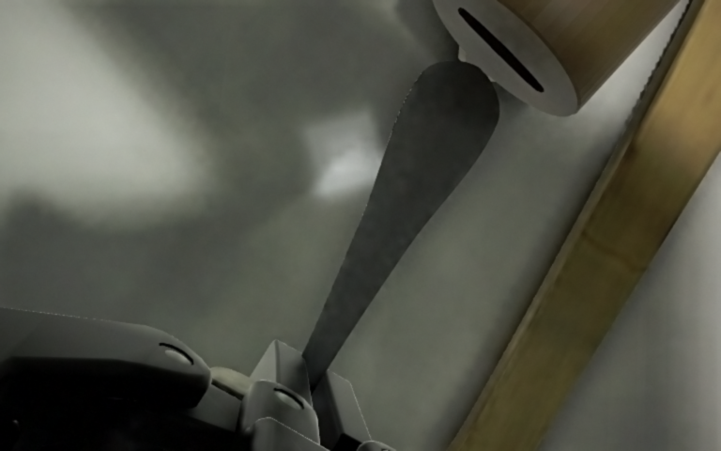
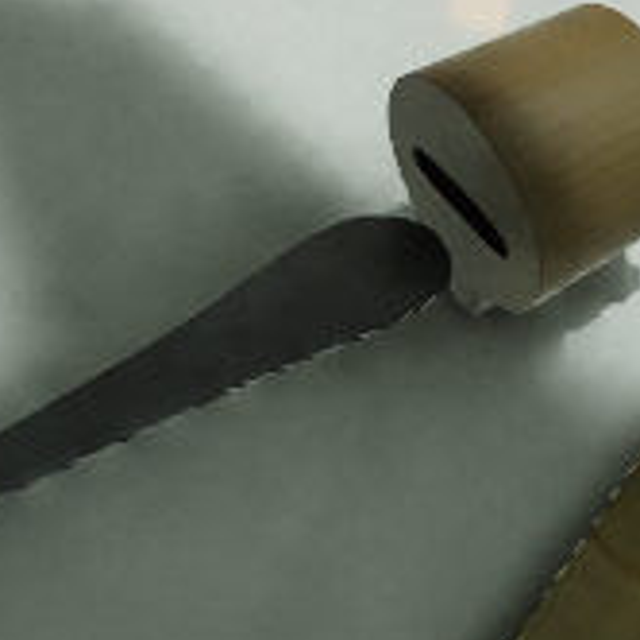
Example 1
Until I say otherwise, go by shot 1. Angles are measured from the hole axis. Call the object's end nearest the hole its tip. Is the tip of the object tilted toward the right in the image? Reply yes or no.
no
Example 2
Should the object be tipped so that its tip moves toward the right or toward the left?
Its tip should move toward the right.
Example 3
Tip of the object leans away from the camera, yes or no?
Yes
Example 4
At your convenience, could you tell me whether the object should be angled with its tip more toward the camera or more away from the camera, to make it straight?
Toward
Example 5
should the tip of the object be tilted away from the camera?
no
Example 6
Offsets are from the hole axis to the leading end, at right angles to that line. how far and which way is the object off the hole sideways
1.6 mm left
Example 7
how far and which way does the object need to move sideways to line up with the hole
1.6 mm right
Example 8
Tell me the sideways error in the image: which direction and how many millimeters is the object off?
Left, 1.6 mm
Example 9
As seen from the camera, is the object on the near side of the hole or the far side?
far
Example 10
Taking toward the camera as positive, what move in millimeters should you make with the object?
6.6 mm
